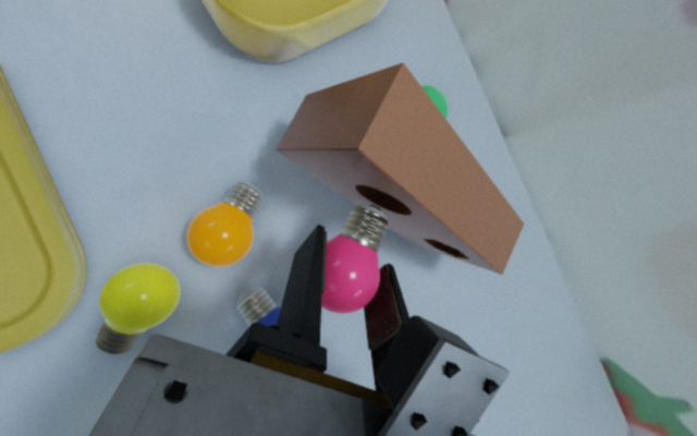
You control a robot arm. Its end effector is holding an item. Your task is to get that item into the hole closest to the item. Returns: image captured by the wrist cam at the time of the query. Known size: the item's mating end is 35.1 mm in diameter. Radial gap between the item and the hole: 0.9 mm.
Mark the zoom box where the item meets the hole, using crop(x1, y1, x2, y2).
crop(240, 130, 450, 340)
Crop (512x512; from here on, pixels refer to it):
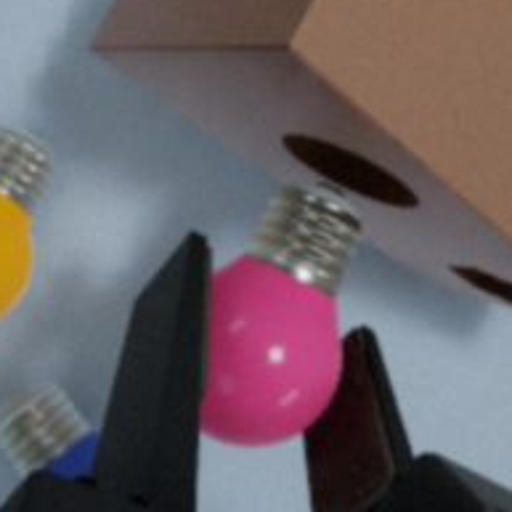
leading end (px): [332, 186]
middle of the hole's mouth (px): [349, 172]
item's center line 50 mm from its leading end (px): [243, 369]
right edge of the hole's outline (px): [417, 206]
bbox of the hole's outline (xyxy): [282, 134, 419, 207]
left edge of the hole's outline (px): [281, 139]
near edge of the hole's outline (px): [358, 155]
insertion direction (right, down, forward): [0.45, -0.88, 0.12]
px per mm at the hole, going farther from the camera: 0.9
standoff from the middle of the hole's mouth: 0.0042 m
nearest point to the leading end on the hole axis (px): [341, 187]
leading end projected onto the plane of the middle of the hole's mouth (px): [339, 171]
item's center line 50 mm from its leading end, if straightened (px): [240, 368]

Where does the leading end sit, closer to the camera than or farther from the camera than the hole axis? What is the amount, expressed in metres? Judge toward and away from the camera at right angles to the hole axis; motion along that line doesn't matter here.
Can't tell exactly from this view: somewhere between 0.0070 m closer and 0.0050 m farther. A closer look or another angle would help.
